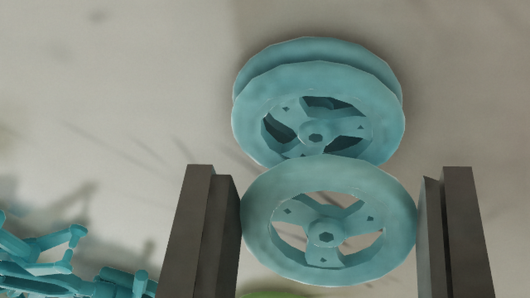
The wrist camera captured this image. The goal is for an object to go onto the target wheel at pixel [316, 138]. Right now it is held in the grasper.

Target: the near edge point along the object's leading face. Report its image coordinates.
(331, 149)
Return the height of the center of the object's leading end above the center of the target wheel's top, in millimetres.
11.2 mm
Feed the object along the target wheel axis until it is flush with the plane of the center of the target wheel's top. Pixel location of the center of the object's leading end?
(329, 162)
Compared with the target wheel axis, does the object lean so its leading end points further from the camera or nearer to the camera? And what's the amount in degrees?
further, 13 degrees
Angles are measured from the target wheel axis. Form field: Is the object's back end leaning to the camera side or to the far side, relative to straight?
The back end leans 13° to the camera side.
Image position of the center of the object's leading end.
(327, 215)
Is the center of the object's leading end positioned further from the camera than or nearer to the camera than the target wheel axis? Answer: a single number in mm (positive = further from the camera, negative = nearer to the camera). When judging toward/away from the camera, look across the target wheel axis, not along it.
7.3
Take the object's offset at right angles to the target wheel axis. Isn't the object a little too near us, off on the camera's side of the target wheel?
No
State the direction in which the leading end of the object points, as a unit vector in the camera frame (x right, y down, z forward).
[0.12, -0.65, 0.75]
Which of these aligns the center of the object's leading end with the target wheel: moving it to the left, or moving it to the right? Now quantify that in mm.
left, 2.6 mm
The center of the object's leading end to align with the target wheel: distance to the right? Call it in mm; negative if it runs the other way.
-2.6
